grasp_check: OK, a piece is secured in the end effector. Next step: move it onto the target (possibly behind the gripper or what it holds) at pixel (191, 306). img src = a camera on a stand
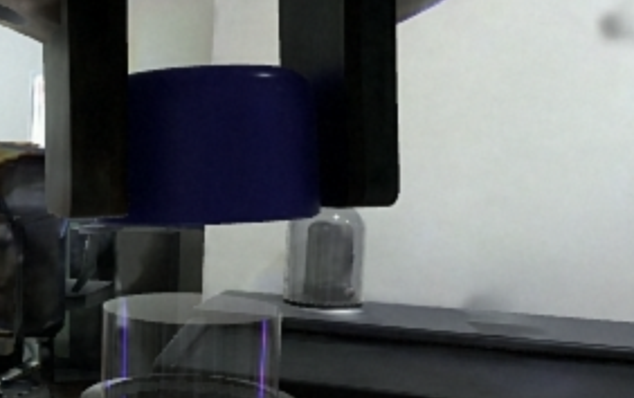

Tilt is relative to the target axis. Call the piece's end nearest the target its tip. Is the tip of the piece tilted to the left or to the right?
The tip is tilted to the right.

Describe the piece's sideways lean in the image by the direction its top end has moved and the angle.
Left, 4°

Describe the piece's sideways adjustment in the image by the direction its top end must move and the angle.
Right, 4°

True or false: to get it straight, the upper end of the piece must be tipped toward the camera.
True

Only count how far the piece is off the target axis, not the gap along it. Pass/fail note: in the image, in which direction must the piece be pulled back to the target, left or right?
Left
